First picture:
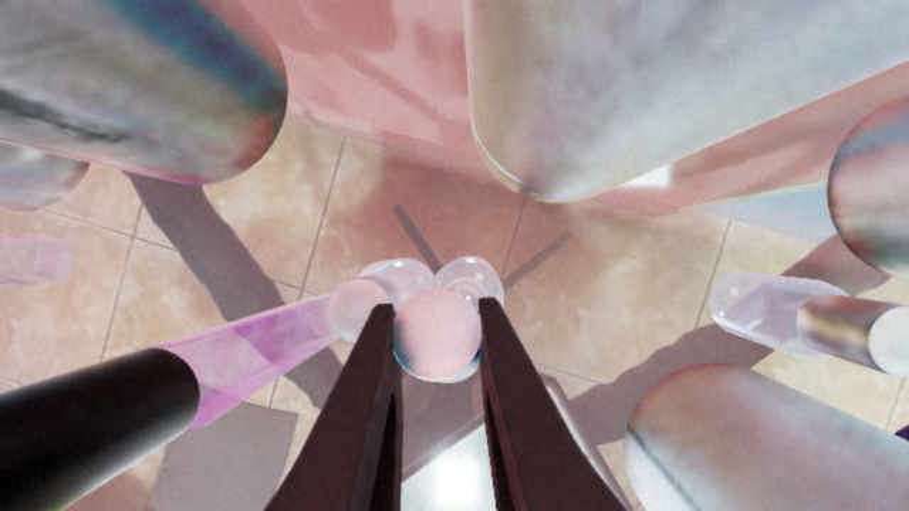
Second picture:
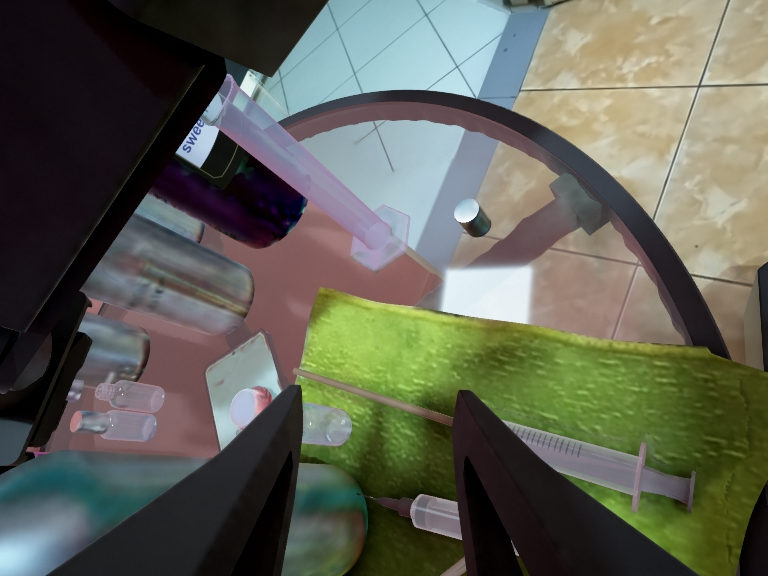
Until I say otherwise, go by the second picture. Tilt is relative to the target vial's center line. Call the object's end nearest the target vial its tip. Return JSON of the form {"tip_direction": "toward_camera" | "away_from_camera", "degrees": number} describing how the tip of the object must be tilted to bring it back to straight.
{"tip_direction": "away_from_camera", "degrees": 20}
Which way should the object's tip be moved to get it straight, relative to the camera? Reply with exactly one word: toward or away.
away
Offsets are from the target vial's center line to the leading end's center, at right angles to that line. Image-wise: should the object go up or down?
Up
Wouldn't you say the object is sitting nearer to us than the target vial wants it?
Yes
